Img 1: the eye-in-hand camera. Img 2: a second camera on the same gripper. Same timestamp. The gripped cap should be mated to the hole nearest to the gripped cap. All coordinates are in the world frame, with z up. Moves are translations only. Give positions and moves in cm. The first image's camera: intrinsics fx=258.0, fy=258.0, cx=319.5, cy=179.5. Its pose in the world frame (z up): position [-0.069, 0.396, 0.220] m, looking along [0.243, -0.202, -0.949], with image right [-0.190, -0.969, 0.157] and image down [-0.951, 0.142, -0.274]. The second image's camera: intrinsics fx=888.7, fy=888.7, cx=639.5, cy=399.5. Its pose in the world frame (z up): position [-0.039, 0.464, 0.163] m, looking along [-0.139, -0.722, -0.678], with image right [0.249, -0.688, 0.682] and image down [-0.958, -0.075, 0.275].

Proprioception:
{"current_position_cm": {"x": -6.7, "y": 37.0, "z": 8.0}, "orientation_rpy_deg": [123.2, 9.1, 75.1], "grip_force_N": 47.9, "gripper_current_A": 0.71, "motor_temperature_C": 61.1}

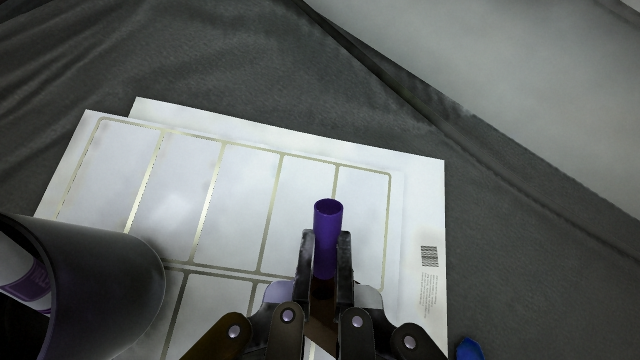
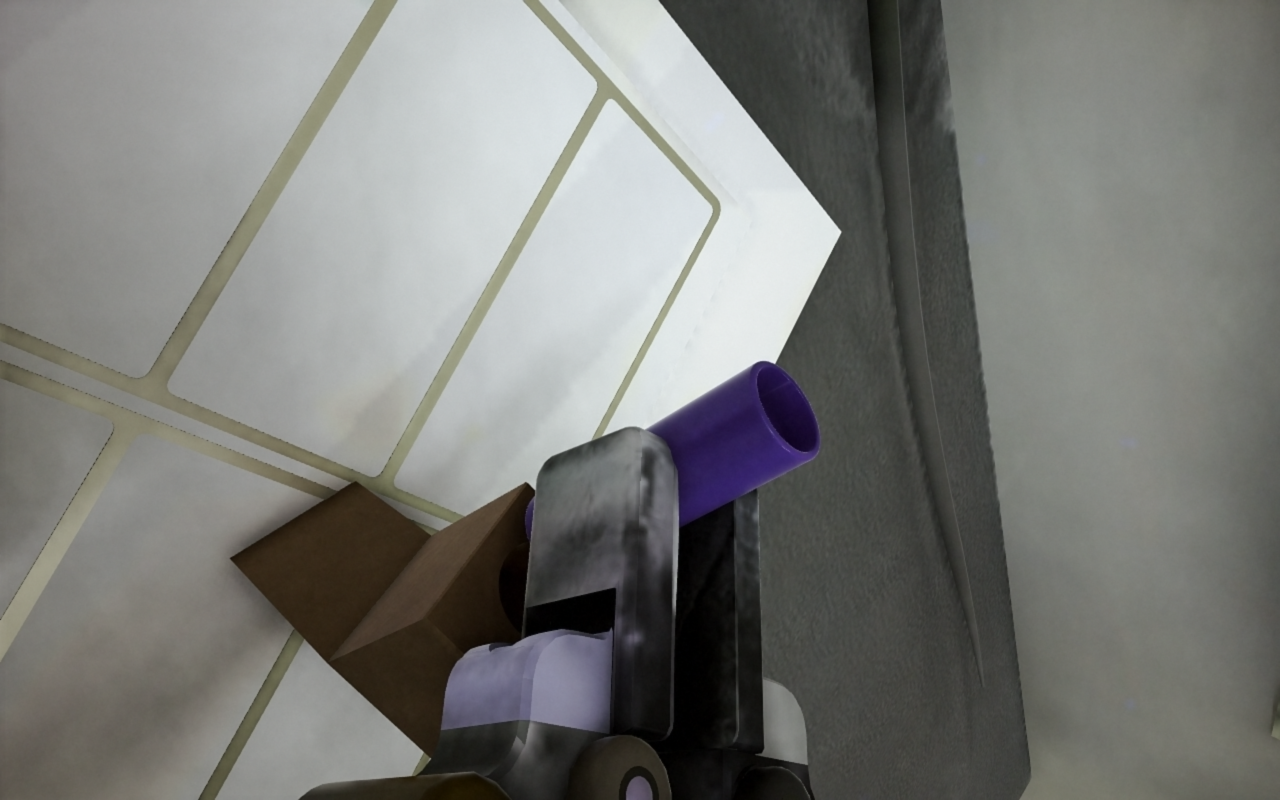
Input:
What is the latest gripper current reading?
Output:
0.71 A
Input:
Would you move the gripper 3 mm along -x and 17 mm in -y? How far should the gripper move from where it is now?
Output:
{"x": -0.3, "y": -1.7, "z": 0.0}
